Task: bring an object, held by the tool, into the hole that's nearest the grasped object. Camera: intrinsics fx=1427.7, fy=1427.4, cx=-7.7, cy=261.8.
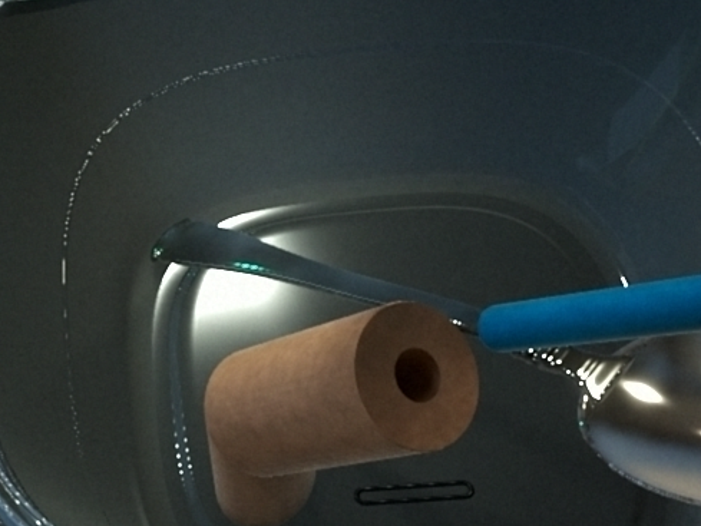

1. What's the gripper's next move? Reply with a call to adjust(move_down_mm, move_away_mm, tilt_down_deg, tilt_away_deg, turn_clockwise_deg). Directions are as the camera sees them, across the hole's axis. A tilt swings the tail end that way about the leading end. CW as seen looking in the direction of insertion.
adjust(3.9, -9.4, -5, -2, 0)
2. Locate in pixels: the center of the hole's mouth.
(417,375)
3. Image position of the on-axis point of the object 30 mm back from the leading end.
(657,308)
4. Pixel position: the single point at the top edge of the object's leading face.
(487,306)
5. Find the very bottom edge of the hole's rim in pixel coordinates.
(425,402)
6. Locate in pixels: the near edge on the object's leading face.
(475,334)
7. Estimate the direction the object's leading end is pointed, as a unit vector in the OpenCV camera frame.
[-0.41, 0.13, 0.90]
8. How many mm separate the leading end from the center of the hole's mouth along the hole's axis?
8.1 mm
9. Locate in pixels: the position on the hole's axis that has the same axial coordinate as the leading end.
(452,366)
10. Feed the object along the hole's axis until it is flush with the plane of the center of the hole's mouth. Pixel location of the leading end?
(457,338)
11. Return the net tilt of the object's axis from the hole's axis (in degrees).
6 deg
